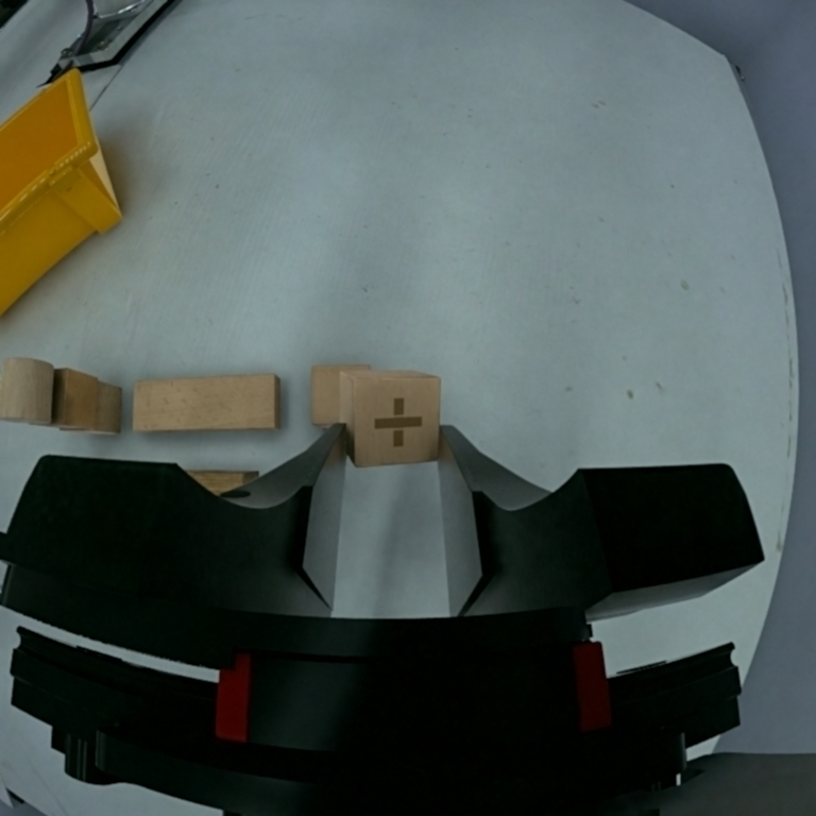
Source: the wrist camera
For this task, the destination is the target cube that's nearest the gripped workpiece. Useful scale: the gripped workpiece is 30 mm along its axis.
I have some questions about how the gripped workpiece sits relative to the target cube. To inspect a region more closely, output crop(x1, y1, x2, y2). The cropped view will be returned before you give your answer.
crop(300, 280, 530, 510)
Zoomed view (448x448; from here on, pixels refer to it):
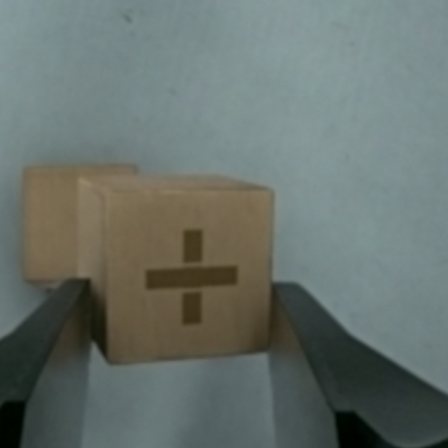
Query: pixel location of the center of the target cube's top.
(79, 222)
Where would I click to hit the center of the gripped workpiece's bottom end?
(149, 247)
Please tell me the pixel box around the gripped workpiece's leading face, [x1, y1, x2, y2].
[76, 173, 219, 322]
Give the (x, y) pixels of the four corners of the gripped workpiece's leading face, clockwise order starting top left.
(76, 175), (219, 173), (217, 313), (78, 322)
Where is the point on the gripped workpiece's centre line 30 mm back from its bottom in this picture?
(192, 277)
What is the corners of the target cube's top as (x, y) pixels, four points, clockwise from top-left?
(21, 165), (137, 162), (139, 280), (21, 282)
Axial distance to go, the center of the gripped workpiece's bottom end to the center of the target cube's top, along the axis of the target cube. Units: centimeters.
Unclear when looking along the axis: about 3.2 to 5.4 cm. A look from the side would help.
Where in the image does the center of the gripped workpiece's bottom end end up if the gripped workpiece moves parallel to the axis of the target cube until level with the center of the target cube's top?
(147, 265)
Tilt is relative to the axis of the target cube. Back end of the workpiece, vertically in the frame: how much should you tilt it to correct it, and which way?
16°, up
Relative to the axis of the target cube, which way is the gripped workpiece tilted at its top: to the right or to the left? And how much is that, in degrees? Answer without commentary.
Right, 14°
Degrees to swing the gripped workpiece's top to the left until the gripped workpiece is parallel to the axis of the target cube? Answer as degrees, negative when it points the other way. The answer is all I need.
14
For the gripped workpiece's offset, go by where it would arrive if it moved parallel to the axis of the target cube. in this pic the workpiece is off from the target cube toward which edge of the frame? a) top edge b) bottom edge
b
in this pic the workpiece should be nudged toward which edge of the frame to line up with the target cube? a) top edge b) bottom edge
a
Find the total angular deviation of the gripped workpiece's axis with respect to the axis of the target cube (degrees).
21°
